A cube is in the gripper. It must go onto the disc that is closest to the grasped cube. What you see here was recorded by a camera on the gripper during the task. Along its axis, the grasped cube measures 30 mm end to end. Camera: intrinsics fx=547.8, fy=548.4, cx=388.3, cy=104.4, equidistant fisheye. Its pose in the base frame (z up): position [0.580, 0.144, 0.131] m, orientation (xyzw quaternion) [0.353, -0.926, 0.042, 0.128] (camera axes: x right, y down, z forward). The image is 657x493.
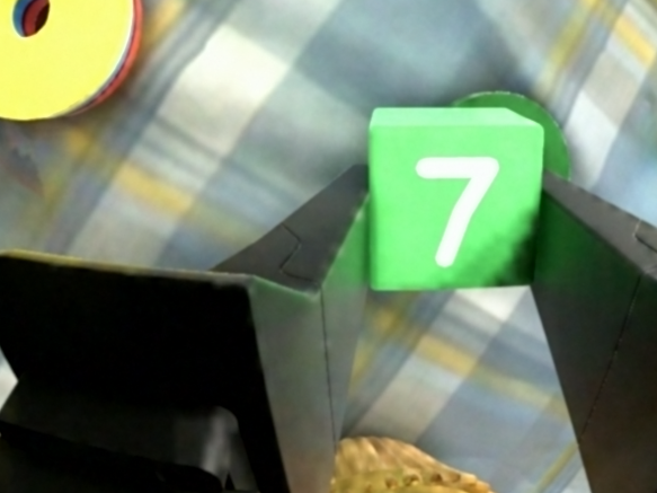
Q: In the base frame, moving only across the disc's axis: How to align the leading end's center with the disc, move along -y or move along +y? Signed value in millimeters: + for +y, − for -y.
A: -10.6

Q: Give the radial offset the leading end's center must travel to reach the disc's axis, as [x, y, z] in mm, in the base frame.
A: [-17.0, -10.6, 0.0]

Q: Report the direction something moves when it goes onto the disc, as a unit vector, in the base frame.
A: [0.00, 0.00, -1.00]

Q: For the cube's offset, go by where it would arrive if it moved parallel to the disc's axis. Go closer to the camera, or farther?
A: Farther.

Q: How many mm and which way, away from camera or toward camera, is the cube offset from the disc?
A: 19.8 mm toward the camera.

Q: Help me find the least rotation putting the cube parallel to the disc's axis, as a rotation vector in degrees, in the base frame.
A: [14, -8, 0]

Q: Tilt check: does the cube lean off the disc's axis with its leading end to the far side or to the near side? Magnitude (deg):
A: far side, 13 deg

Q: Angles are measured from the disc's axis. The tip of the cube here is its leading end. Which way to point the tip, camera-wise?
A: Toward the camera.

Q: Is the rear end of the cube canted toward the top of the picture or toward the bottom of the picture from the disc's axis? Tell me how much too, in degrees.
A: down, 9 deg

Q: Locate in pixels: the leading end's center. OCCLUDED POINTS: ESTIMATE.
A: (440, 174)

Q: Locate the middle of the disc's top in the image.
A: (499, 179)

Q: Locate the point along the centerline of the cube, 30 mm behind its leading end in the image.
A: (456, 212)

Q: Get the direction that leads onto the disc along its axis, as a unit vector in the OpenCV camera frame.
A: [-0.27, -0.01, 0.96]

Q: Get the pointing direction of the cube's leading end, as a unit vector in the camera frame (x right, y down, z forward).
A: [0.00, -0.09, 1.00]

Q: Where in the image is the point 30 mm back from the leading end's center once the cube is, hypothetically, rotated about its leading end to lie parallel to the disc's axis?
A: (501, 196)

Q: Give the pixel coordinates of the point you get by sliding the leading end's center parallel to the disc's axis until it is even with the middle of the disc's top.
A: (427, 169)
